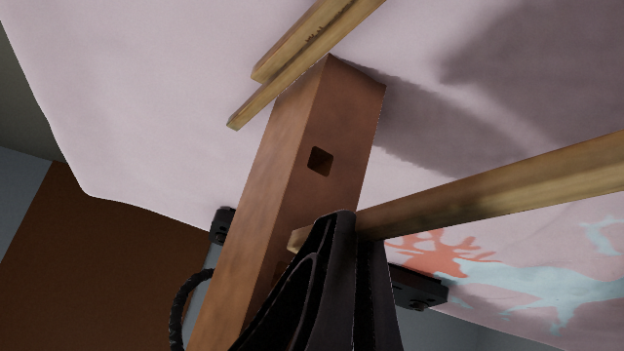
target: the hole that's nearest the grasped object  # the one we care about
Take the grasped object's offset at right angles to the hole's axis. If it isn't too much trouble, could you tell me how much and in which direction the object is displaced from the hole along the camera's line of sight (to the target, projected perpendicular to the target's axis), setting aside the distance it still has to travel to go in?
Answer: 1.9 mm away from the camera
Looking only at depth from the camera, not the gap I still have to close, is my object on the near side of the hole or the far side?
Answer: It's on the far side.
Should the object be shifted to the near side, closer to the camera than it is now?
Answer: Yes
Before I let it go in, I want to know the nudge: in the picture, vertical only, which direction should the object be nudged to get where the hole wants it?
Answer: Down
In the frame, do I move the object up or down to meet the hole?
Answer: down
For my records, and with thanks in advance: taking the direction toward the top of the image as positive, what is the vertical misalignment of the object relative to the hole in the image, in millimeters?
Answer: +9.7 mm
